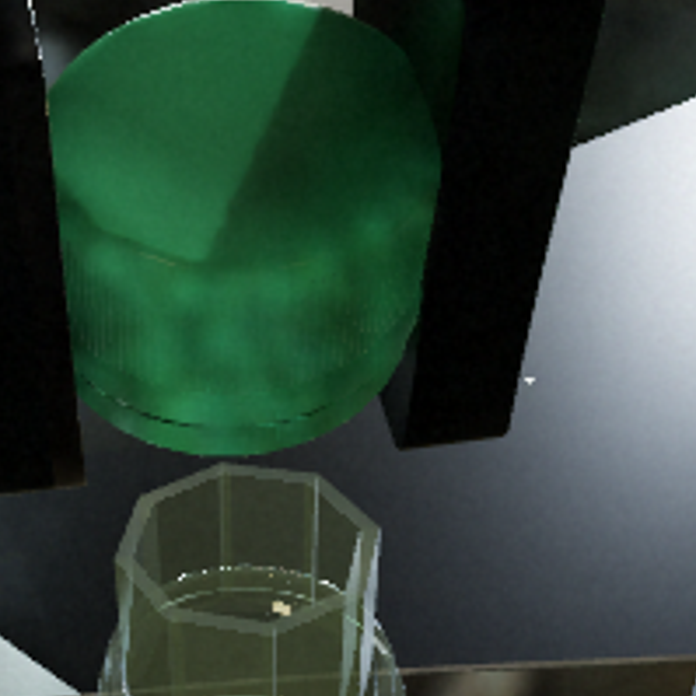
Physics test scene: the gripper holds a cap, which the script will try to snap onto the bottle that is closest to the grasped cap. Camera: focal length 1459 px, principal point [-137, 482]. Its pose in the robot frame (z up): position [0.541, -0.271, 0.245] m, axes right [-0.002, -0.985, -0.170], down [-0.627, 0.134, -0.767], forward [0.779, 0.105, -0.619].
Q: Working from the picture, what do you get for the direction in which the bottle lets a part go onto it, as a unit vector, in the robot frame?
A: [0.00, 0.00, -1.00]
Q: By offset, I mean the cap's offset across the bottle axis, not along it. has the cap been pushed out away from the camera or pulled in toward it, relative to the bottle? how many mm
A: pushed out away from the camera, 1 mm
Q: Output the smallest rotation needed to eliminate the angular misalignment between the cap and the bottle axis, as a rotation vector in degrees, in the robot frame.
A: [1, 17, 0]
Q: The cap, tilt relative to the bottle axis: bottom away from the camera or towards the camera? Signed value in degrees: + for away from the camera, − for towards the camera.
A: 17
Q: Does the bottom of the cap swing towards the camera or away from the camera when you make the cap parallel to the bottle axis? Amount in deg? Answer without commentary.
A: Towards, 17°
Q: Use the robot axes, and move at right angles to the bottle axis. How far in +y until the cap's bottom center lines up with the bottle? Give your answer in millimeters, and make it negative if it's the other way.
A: -1
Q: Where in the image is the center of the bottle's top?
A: [245, 543]
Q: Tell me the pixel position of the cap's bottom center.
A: [224, 312]
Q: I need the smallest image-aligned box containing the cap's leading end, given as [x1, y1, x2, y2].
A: [49, 185, 408, 457]
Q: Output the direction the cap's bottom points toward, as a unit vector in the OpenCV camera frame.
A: [0.18, 0.54, 0.82]
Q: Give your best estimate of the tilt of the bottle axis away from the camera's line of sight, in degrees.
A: 48°
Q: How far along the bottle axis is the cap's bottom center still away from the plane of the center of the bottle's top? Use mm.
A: 21 mm
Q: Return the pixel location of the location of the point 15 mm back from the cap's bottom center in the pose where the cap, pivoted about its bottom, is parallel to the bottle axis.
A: [220, 120]
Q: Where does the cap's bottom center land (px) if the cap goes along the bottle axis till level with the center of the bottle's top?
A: [229, 532]
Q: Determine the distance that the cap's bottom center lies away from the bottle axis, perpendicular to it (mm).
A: 2 mm
